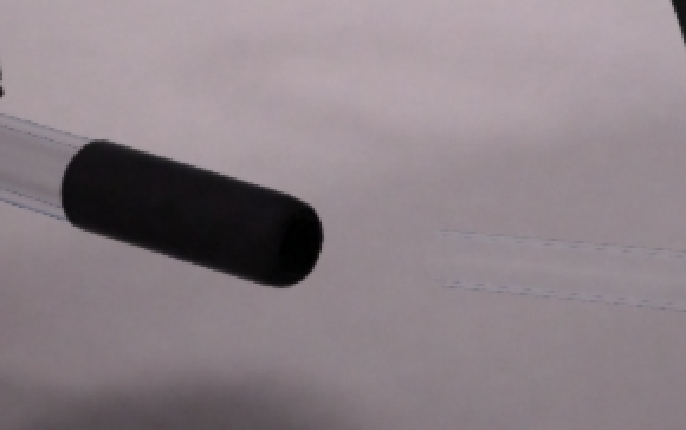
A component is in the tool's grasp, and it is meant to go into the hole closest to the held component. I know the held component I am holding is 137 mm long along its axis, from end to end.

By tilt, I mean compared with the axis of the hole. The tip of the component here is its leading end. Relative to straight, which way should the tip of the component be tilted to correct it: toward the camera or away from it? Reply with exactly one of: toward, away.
toward

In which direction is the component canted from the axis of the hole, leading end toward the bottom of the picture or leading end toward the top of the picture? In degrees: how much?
11 degrees down

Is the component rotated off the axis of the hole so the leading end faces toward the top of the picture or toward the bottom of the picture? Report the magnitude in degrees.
11 degrees down

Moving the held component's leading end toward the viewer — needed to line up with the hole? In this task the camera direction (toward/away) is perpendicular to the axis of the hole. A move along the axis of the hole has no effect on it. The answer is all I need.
Yes

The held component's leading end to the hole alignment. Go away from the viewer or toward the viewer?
Toward

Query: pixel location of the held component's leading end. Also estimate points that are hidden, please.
[439, 257]

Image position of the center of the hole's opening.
[297, 246]

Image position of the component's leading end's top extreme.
[444, 230]

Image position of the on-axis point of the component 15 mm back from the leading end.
[564, 269]

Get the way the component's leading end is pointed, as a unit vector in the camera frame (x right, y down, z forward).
[-0.80, -0.05, 0.59]

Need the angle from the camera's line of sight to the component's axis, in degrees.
54

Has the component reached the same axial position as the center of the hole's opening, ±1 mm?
No
